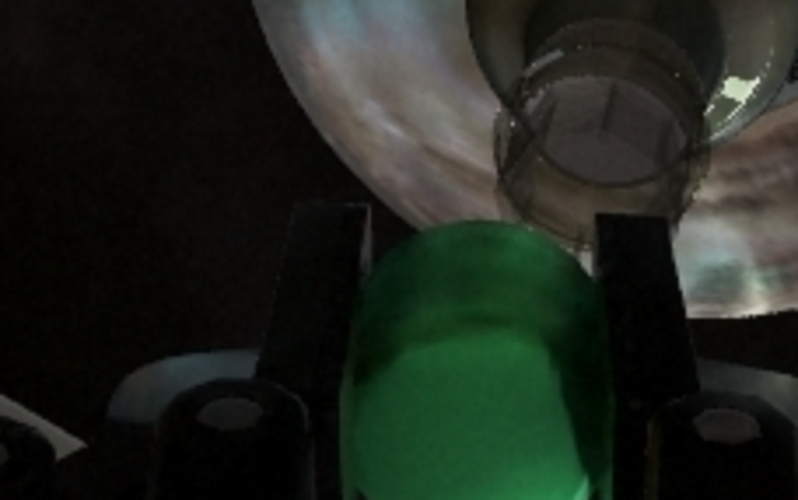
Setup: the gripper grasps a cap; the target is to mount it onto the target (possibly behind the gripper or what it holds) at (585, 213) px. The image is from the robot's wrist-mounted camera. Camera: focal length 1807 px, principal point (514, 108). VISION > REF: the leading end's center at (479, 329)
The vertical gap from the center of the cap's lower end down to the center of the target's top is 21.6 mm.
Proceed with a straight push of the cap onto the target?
Not yet. Tilt the cap's tail end 9° to the left, pivoting on its leading end. Shift the cap 7.5 mm to the right and 4.7 mm toward the viewer. Then push it straight on.

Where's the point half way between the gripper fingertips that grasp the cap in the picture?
(481, 295)

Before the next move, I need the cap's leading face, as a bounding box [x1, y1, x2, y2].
[352, 217, 606, 435]

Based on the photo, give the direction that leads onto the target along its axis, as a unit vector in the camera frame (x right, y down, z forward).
[0.14, -0.38, 0.91]

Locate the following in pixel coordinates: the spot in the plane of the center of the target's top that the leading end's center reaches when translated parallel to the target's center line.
(509, 232)
